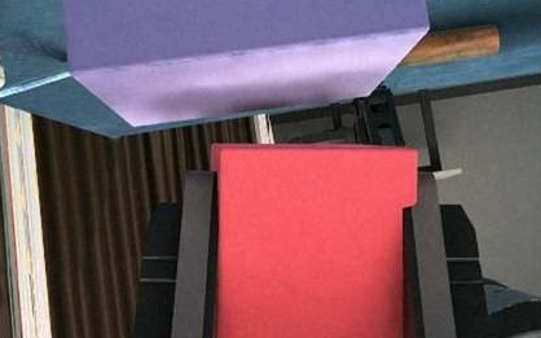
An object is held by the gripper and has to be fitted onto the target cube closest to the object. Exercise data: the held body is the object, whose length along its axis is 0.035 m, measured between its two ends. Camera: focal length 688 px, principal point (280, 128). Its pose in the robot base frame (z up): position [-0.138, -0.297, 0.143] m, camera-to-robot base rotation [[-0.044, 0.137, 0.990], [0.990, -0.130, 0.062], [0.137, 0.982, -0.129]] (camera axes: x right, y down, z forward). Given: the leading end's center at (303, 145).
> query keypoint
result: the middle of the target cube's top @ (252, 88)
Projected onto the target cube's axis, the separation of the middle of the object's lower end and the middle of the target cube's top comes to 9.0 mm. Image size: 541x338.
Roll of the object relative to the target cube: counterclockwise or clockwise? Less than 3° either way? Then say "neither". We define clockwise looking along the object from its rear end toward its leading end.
Clockwise
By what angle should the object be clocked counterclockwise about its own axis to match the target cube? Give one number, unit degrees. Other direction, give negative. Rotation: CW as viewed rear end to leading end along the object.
5
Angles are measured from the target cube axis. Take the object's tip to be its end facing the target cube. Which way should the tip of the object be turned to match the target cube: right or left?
Left
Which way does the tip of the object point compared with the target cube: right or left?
Right
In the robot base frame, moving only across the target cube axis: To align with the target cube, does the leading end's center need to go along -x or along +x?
-x
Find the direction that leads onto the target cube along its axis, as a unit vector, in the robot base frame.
[0.00, 0.00, -1.00]
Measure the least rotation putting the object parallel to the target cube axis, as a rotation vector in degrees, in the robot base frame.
[-8, -8, 0]
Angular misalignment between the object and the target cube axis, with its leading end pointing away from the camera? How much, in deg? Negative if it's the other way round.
-7
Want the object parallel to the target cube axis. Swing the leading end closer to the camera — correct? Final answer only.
No
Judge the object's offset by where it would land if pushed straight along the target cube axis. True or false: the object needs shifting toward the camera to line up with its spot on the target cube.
True
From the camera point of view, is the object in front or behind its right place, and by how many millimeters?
Behind, 19.9 mm
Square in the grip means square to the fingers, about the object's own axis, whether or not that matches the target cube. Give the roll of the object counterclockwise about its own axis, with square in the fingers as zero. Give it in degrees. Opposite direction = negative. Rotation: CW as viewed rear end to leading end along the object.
-8
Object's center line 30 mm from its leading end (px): (301, 296)
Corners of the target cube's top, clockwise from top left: (66, 75), (433, 30), (370, 96), (130, 127)
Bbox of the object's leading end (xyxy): [210, 143, 418, 148]
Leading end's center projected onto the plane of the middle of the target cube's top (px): (297, 101)
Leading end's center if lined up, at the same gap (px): (259, 139)
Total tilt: 11°
